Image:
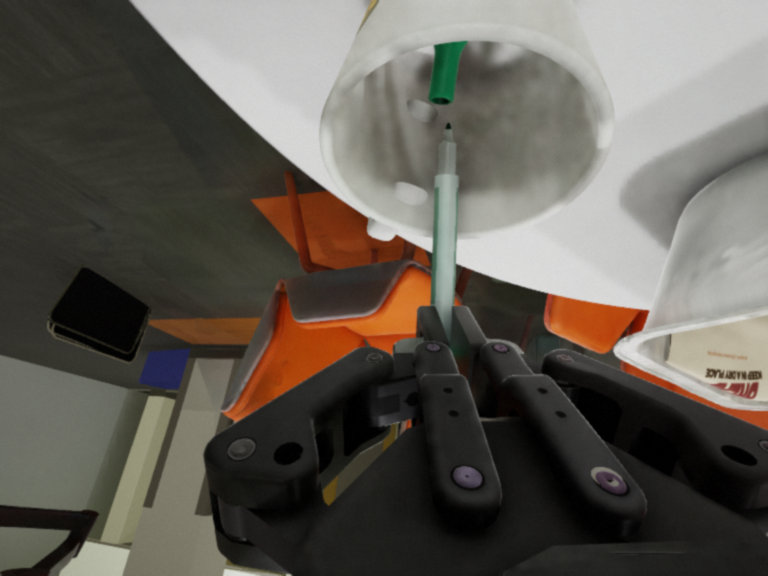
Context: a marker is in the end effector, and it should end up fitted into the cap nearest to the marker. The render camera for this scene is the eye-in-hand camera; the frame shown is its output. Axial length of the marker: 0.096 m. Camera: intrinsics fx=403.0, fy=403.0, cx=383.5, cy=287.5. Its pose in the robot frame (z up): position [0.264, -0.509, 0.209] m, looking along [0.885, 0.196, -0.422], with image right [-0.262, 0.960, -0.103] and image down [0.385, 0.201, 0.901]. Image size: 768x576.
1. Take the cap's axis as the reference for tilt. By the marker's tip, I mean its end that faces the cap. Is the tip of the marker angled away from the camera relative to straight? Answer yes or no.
yes
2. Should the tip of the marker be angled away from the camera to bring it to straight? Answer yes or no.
no
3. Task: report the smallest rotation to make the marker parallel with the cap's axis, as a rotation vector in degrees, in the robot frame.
[5, 3, -3]
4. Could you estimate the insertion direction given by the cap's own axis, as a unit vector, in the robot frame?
[-0.53, -0.10, -0.84]
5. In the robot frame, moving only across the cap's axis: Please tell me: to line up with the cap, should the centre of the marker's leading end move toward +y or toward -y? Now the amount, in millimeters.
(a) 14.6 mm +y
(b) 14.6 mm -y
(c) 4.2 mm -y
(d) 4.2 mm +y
c
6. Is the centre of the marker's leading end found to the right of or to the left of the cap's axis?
Right
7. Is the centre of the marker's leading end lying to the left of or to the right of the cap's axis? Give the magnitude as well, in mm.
Right, 4.4 mm
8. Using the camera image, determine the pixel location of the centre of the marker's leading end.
[448, 122]
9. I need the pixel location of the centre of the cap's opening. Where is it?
[440, 100]
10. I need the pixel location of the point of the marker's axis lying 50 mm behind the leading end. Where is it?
[444, 246]
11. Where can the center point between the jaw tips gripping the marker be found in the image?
[440, 327]
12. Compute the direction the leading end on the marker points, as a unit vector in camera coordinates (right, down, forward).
[0.02, -1.00, -0.09]
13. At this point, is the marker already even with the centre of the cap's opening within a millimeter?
No
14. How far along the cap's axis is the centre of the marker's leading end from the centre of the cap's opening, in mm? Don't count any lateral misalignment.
8.2 mm
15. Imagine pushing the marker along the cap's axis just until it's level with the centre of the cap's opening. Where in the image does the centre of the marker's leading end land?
[451, 101]
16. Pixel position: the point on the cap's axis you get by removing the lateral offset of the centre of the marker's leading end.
[437, 121]
